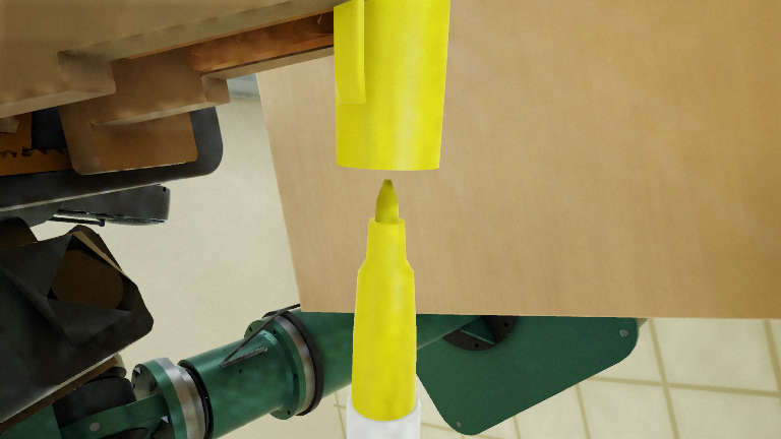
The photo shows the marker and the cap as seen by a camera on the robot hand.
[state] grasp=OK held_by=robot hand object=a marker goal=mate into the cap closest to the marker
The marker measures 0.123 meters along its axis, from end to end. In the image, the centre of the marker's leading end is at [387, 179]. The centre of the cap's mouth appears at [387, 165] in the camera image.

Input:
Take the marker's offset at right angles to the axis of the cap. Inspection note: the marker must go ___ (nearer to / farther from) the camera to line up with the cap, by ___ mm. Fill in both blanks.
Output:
Nearer to, 6.1 mm
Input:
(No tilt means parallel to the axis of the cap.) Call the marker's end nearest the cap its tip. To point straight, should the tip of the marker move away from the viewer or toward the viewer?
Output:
away
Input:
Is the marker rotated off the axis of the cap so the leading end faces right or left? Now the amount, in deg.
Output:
left, 1°
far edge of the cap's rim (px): [387, 161]
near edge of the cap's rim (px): [387, 169]
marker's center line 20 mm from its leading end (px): [385, 308]
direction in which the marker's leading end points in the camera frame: [0.02, -0.97, -0.26]
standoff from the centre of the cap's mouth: 2.5 mm
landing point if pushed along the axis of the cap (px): [388, 161]
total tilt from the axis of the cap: 4°
